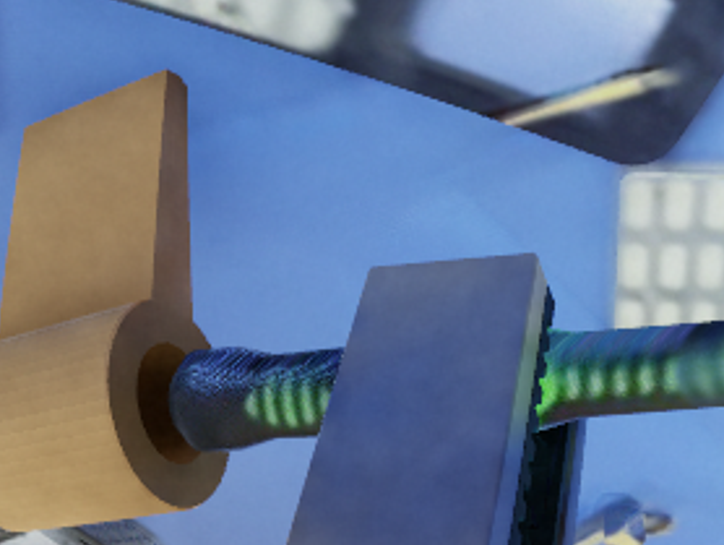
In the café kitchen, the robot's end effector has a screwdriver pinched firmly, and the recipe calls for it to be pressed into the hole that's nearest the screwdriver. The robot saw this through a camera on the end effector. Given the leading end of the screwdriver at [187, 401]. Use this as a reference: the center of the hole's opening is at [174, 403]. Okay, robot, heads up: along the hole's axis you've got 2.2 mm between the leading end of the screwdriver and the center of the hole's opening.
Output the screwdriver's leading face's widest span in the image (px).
86
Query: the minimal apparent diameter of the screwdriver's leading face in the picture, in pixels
47
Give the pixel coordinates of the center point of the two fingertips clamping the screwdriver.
[484, 343]
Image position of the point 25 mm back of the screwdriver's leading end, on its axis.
[332, 392]
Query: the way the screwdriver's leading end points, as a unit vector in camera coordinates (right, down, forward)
[-0.93, 0.09, 0.36]
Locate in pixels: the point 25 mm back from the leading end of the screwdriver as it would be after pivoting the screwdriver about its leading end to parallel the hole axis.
[329, 371]
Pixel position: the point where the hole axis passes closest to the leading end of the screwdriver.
[185, 400]
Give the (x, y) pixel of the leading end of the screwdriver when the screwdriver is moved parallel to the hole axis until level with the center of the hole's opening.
[176, 404]
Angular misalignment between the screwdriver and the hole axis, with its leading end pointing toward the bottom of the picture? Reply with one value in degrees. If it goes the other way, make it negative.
-7
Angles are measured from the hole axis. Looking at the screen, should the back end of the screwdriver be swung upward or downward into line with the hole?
upward
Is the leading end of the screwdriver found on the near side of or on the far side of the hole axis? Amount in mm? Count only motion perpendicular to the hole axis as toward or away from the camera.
1 mm to the far side
